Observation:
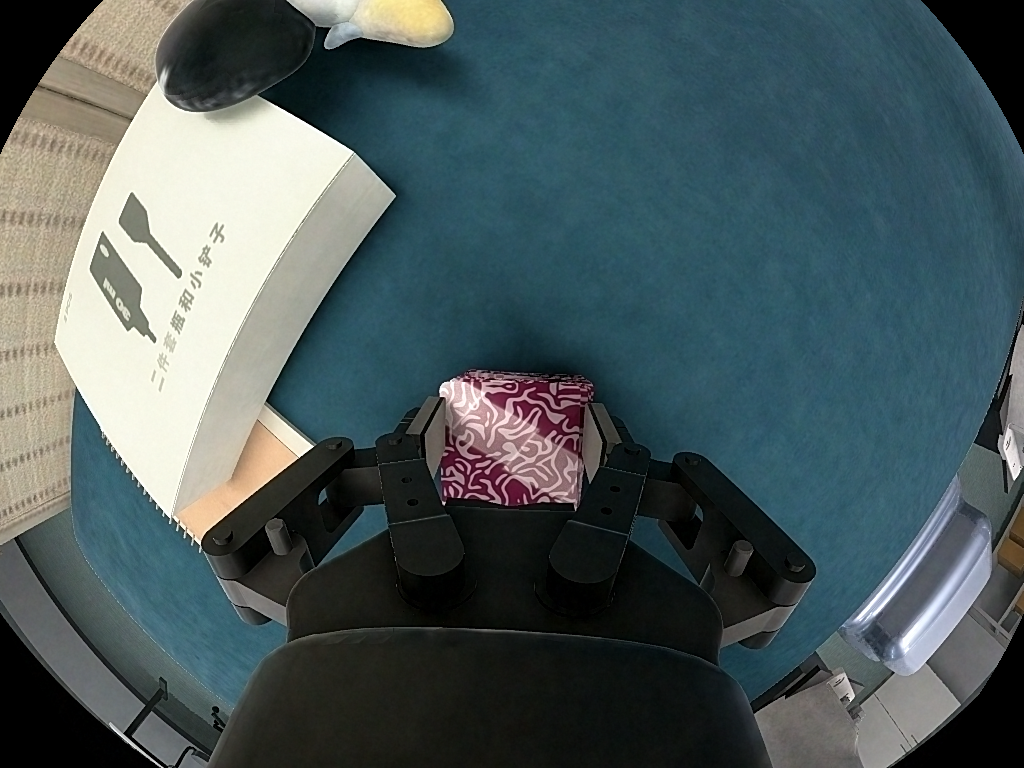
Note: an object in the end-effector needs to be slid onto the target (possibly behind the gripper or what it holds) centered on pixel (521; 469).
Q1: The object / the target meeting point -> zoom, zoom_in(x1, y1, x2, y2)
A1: zoom_in(420, 320, 760, 660)
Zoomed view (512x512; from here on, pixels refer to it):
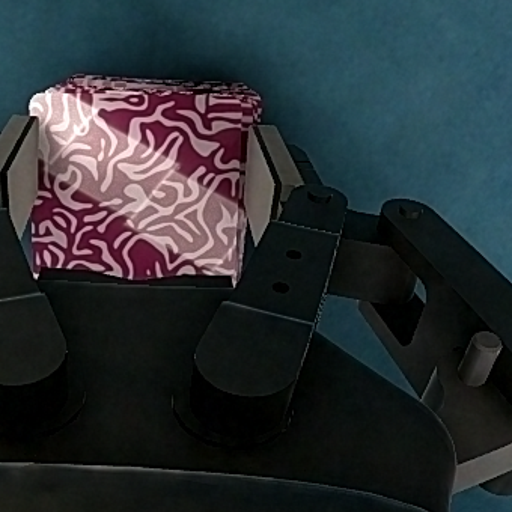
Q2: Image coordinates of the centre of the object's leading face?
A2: (142, 243)
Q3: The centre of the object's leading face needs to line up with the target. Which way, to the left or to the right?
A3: Right
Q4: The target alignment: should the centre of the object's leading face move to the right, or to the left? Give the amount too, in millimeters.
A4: 2.8 mm right
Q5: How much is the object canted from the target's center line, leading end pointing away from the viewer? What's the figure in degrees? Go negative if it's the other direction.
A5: 7
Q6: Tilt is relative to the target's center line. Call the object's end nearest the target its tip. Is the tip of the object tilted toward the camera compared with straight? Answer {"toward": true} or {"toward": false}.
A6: {"toward": false}
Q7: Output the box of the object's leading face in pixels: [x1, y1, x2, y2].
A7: [40, 82, 258, 376]
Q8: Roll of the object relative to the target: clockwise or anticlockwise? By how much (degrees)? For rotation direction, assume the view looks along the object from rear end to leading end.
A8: 1° anticlockwise
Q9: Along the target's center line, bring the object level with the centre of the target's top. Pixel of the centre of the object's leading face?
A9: (144, 222)
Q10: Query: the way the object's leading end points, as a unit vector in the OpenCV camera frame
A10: [0.02, -0.09, 1.00]
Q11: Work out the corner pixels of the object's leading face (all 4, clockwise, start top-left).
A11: (47, 82), (258, 95), (227, 376), (40, 365)
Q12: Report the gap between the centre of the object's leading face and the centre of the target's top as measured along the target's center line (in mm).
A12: 14.7
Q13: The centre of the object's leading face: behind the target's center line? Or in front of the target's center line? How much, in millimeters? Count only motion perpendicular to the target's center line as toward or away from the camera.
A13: 0.6 mm in front
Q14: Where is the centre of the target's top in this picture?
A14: (153, 224)
